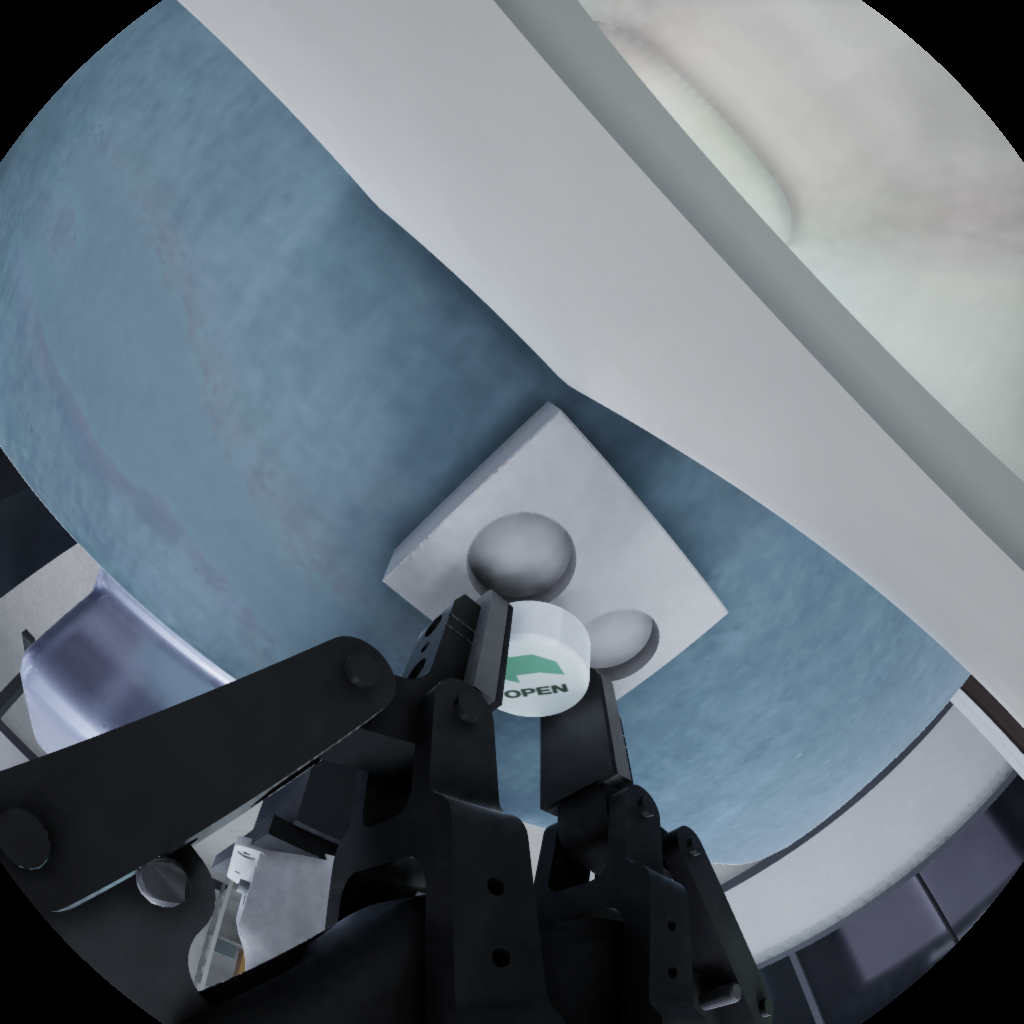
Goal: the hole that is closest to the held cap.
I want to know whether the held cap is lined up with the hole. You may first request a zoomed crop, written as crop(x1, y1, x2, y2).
crop(360, 480, 610, 730)
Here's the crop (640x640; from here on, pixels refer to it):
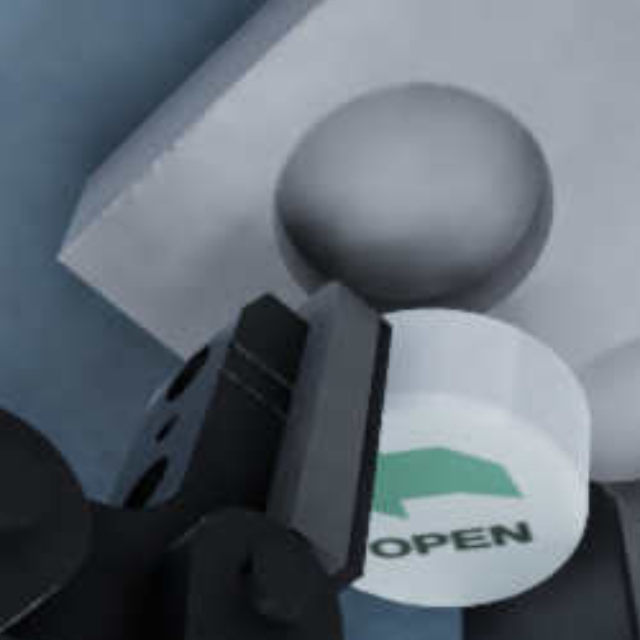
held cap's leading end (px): (442, 424)
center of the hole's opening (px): (414, 215)
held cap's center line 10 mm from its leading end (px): (432, 489)
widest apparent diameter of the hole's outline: 283 px
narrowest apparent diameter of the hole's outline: 248 px
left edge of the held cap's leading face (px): (300, 427)
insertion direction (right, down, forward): [-0.07, -0.35, 0.93]
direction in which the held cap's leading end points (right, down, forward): [0.14, -0.42, 0.90]
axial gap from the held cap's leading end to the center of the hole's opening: 26.5 mm
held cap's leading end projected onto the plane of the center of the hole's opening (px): (419, 296)
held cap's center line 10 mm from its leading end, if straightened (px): (453, 484)
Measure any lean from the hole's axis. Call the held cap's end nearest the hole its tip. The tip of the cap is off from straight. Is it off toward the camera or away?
toward
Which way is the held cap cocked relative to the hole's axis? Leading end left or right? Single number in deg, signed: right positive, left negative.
+13
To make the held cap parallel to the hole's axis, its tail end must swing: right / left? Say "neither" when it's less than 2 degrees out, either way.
right
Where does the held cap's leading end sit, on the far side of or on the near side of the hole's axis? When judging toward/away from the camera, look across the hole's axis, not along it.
far side
